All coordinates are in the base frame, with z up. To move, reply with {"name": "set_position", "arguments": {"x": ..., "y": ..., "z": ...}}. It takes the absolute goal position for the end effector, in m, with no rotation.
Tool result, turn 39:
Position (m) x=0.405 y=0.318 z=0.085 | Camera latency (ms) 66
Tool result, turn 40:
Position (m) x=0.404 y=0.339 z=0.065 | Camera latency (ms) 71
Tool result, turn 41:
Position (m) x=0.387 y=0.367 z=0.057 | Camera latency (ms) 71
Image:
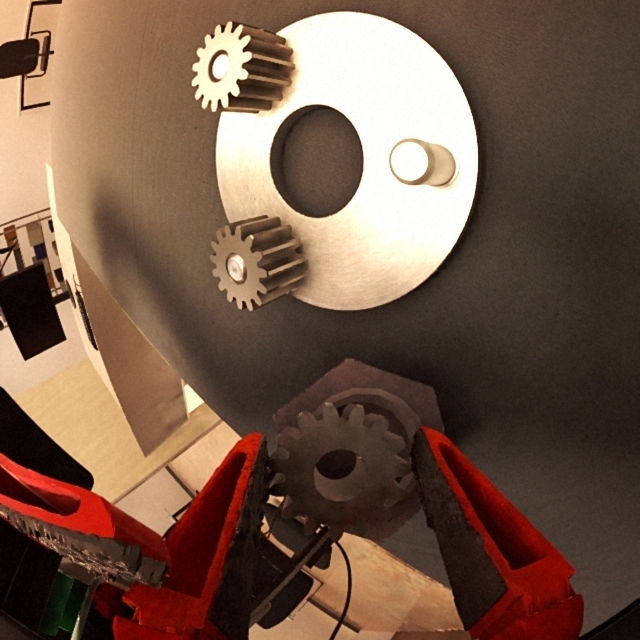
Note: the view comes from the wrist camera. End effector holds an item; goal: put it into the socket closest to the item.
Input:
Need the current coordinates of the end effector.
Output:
x=0.387 y=0.367 z=0.057
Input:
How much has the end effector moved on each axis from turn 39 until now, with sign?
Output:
x=-0.018 y=0.049 z=-0.028
